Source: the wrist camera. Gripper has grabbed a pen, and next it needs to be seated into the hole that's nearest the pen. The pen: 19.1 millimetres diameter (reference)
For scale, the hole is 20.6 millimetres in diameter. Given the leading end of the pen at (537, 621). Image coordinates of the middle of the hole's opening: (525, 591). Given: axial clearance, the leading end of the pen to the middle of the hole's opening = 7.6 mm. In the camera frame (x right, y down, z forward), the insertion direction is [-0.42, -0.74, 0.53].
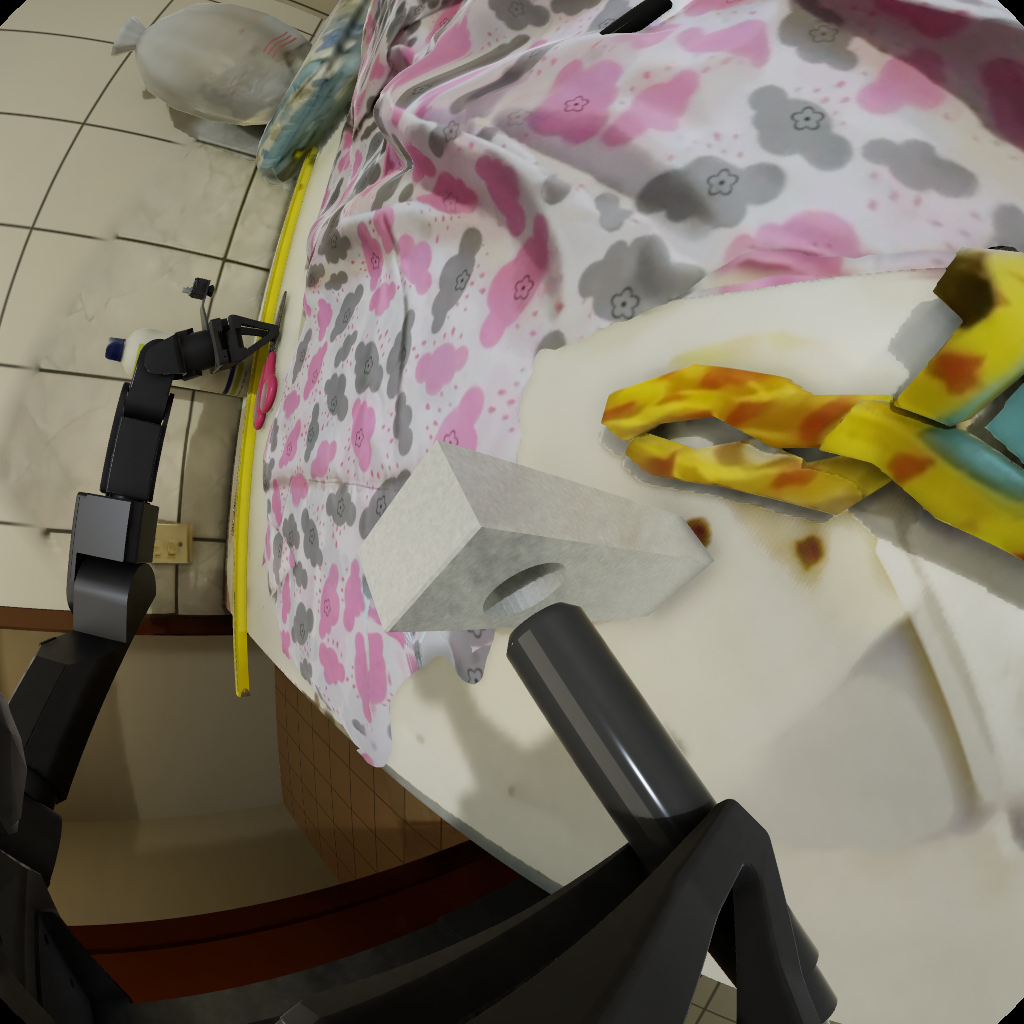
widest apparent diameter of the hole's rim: 93 px
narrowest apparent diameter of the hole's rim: 36 px

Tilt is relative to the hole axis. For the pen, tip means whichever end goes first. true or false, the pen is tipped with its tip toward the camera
true

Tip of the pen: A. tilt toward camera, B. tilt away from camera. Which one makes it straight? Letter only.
B

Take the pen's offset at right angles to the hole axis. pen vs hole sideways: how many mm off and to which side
1 mm, left

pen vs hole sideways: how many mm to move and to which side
1 mm, right

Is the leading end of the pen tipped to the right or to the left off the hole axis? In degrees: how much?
left, 5.0°

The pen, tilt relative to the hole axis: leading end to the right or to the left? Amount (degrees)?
left, 5.0°
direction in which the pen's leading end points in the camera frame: [-0.52, -0.74, 0.43]
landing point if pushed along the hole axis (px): (521, 592)
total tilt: 7.9°
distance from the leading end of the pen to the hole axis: 1 mm
